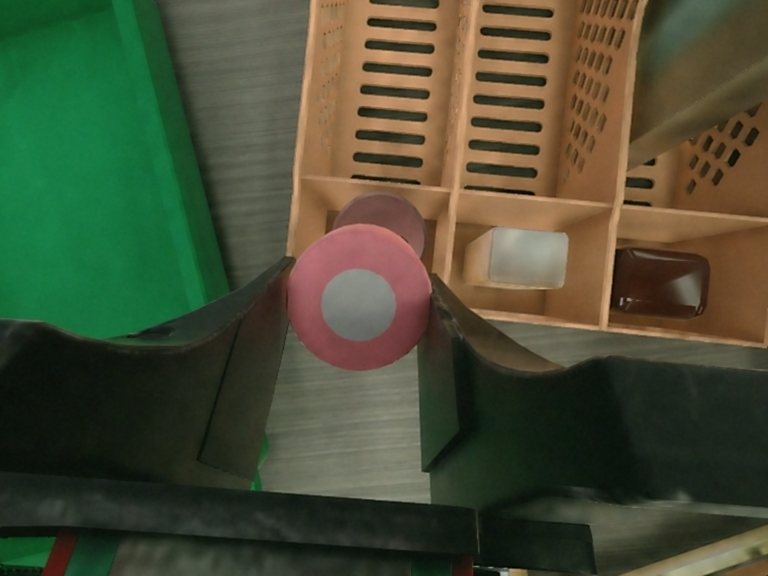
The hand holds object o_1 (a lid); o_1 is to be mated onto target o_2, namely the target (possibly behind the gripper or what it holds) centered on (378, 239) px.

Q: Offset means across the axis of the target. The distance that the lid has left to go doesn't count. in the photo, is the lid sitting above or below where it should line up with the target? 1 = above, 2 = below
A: 2
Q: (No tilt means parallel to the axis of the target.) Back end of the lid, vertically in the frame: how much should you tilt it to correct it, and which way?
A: 13°, up
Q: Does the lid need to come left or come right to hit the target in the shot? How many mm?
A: Right, 4.4 mm
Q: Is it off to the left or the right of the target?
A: left
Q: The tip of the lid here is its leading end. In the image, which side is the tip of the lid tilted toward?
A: Left
